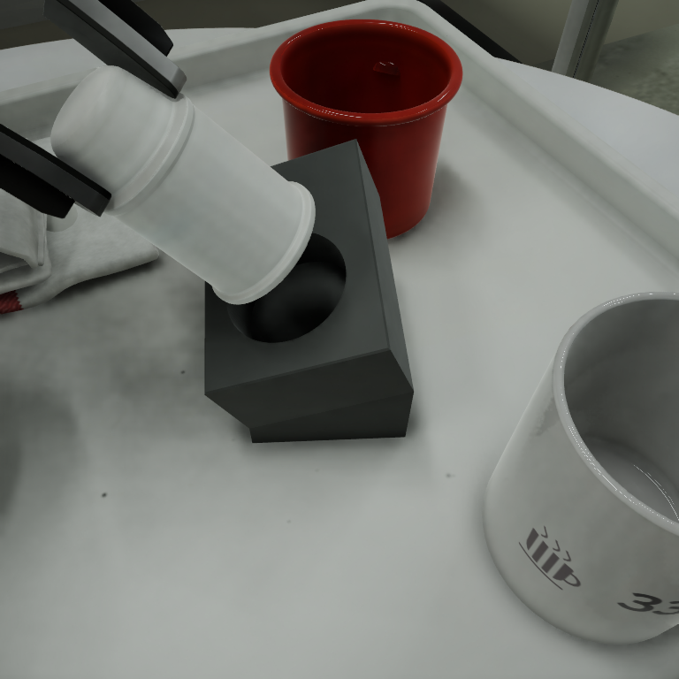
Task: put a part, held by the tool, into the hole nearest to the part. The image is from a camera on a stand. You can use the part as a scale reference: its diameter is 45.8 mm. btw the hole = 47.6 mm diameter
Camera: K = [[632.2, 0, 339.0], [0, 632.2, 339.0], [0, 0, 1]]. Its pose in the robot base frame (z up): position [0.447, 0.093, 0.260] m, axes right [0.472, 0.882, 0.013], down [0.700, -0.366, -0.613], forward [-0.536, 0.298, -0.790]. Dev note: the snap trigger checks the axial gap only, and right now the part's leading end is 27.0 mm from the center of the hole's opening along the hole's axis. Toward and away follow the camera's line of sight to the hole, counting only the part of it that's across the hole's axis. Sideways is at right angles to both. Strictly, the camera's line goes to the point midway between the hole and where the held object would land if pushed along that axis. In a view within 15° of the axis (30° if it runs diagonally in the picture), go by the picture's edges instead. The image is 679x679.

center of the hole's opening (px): (284, 284)
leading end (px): (263, 243)
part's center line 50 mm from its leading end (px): (138, 149)
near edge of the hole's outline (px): (315, 327)
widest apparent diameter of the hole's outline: 129 px
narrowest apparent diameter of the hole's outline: 100 px
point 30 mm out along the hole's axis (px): (250, 238)
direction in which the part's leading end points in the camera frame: [0.62, 0.43, 0.66]
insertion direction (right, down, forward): [0.31, 0.44, 0.84]
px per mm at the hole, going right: 2.7
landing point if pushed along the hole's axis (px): (293, 285)
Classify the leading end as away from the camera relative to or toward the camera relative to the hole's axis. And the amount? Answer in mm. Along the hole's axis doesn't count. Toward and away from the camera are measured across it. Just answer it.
toward, 3 mm
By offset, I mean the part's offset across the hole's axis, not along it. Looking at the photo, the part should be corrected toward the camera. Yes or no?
No
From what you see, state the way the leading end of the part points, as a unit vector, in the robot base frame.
[0.24, 0.59, -0.77]
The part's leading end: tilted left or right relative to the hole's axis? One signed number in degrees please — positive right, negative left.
15
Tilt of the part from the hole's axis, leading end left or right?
right
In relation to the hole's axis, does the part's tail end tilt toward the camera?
no
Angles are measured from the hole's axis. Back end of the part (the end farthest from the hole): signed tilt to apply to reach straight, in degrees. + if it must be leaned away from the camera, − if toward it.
-15°
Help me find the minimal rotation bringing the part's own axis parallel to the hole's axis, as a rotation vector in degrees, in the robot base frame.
[-16, 13, 5]
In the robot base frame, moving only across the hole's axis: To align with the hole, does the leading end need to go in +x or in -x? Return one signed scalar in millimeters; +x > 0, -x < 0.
-3
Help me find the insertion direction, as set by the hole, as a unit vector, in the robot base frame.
[0.00, 0.36, -0.93]
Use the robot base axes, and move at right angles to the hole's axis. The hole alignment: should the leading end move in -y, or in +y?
-y
